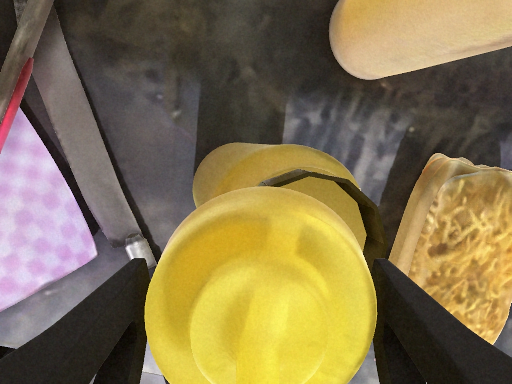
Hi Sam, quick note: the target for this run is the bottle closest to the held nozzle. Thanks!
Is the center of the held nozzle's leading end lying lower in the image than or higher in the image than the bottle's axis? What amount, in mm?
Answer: Lower, 3.3 mm
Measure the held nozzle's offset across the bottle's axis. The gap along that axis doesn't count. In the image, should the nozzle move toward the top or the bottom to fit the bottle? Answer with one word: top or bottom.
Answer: top
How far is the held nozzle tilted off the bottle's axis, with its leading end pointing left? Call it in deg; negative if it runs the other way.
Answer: -11
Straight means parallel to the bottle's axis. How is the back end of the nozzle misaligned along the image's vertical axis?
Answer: Tilted down
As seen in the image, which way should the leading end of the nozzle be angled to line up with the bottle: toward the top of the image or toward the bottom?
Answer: bottom
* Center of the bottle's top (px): (313, 251)
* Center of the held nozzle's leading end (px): (260, 289)
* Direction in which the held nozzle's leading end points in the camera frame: [0.03, -0.29, 0.96]
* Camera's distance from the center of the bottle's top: 14.1 cm
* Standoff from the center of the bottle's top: 21.7 mm
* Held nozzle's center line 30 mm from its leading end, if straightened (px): (288, 341)
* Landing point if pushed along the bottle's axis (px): (248, 265)
